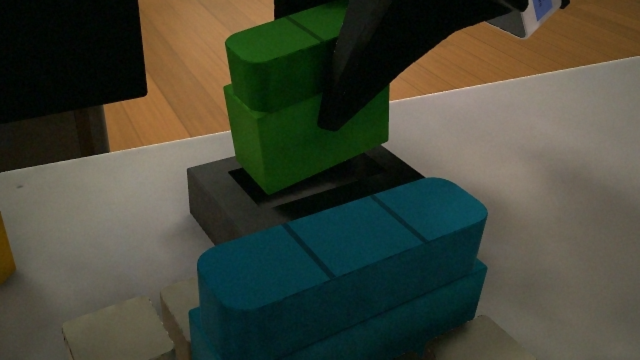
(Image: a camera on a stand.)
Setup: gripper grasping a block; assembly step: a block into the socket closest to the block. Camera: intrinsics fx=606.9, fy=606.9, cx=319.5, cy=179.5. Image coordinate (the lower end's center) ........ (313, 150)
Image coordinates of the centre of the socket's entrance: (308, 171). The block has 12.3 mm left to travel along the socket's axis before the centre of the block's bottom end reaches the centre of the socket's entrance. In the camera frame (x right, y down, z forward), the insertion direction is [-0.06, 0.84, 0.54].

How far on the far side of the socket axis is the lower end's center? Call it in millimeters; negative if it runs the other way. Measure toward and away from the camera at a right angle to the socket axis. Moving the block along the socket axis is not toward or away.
-2.0

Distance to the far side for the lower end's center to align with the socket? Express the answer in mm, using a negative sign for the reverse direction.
+2.0

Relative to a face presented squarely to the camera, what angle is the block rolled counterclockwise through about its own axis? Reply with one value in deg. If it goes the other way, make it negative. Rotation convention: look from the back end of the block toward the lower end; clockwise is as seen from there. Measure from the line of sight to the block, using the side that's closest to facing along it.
+30

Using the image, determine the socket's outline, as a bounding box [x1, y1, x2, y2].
[226, 139, 388, 210]

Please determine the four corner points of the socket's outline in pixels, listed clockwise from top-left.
(226, 171), (347, 139), (388, 171), (262, 210)

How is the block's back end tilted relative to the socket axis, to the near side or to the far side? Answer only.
near side

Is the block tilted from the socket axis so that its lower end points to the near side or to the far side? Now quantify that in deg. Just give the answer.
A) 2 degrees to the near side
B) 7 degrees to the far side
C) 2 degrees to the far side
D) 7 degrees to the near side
B

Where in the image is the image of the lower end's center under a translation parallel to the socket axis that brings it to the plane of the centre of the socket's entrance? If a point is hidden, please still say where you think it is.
(311, 173)

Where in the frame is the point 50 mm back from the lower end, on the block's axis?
(305, 47)

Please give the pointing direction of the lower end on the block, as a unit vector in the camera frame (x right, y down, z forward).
[0.05, 0.76, 0.64]

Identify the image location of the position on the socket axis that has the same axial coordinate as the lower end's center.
(310, 147)
